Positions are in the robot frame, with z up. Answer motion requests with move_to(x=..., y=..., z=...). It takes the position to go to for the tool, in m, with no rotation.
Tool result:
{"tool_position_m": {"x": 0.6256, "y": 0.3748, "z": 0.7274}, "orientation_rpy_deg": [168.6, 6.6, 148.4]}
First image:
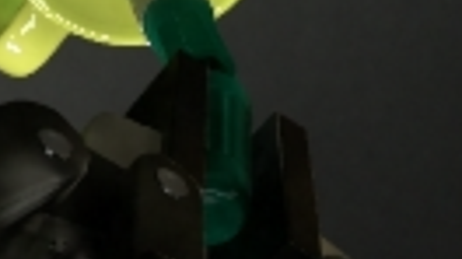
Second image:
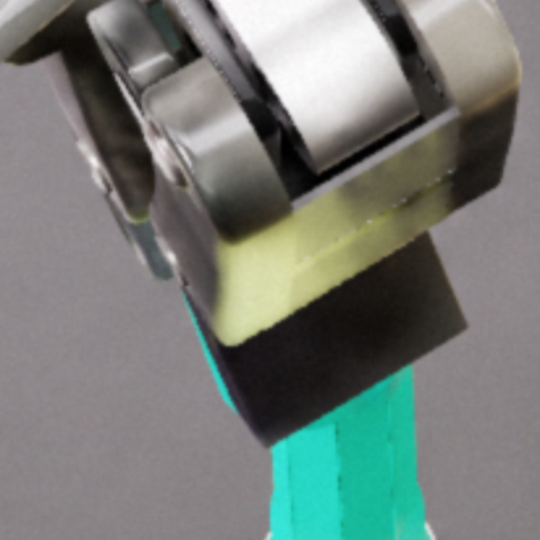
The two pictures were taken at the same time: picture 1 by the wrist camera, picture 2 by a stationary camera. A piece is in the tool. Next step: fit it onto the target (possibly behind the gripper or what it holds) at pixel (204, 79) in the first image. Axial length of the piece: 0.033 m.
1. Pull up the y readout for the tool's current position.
0.3748 m

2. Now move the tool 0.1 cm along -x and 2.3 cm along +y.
move_to(x=0.6246, y=0.3978, z=0.7274)

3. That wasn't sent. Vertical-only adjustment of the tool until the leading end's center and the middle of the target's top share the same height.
move_to(x=0.6256, y=0.3748, z=0.7225)
